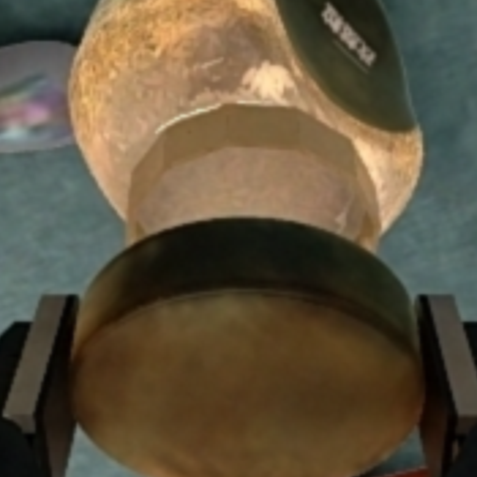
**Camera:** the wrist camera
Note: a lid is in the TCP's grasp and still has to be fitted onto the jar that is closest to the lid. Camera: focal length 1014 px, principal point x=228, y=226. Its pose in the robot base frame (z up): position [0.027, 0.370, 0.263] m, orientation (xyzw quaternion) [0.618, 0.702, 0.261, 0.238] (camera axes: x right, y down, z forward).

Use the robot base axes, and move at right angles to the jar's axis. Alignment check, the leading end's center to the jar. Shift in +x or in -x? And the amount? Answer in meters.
+x, 0.0094 m
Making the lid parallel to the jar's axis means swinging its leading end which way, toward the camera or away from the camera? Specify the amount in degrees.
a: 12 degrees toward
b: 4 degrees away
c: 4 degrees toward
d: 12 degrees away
b
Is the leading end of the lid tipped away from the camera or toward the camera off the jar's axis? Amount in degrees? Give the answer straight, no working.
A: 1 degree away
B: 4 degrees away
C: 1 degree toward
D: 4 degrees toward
D
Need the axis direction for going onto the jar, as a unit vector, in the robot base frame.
[0.00, 0.00, -1.00]
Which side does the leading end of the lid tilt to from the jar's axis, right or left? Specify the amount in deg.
Right, 1 degree
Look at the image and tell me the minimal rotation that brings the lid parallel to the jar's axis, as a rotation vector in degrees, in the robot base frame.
[0, -4, 0]
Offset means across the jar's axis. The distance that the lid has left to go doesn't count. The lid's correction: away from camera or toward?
Away from the camera.
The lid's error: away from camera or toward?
Toward the camera.
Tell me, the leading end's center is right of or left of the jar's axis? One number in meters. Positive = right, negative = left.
-0.0012
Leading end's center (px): x=246, y=332
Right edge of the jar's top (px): x=380, y=243
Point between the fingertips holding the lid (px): x=246, y=334
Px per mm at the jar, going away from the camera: 3.2
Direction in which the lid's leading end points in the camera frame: [0.02, -0.71, 0.71]
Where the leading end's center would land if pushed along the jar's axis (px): x=246, y=211
